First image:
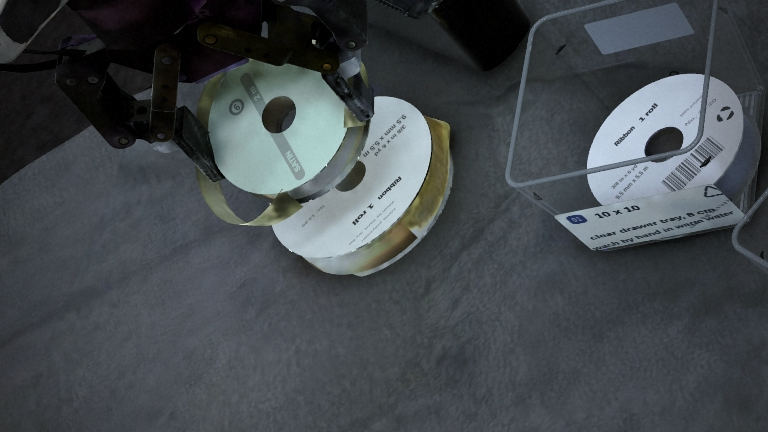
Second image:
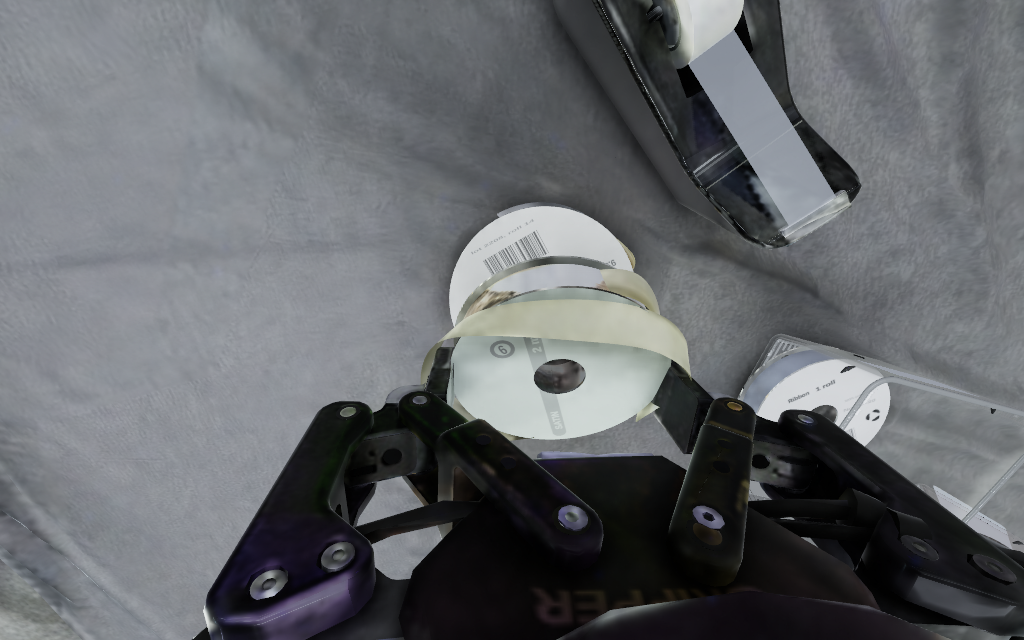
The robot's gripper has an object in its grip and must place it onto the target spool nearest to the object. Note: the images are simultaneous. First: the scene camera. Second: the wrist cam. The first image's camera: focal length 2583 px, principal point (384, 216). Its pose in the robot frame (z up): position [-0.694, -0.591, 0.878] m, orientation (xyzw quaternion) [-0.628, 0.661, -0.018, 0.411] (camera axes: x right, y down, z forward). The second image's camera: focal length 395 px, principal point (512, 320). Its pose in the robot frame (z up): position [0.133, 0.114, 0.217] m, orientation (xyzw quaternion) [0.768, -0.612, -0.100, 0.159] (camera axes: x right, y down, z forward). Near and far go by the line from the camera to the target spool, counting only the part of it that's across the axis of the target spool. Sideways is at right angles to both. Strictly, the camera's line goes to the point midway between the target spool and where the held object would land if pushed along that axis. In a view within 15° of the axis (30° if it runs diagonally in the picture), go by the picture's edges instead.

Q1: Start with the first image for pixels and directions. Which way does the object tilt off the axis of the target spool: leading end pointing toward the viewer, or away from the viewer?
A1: away
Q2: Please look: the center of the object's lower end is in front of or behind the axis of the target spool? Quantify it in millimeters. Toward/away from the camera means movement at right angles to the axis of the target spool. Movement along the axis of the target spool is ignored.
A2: 0 mm
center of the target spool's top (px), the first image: (348, 175)
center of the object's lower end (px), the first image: (298, 126)
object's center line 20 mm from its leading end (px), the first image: (278, 114)
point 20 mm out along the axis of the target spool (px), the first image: (327, 154)
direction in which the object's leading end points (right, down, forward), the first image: [0.48, 0.28, 0.83]
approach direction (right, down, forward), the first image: [0.52, 0.54, 0.66]
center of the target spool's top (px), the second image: (543, 304)
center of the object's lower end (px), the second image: (553, 341)
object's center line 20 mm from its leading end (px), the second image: (559, 377)
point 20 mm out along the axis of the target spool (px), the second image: (547, 318)
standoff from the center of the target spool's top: 46 mm
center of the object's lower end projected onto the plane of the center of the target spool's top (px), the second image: (541, 305)
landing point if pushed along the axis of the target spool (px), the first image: (347, 176)
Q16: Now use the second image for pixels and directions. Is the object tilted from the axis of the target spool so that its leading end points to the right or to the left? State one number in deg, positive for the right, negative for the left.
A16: 7
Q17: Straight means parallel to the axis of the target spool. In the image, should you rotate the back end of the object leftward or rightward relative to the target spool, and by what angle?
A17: Rightward, 7°
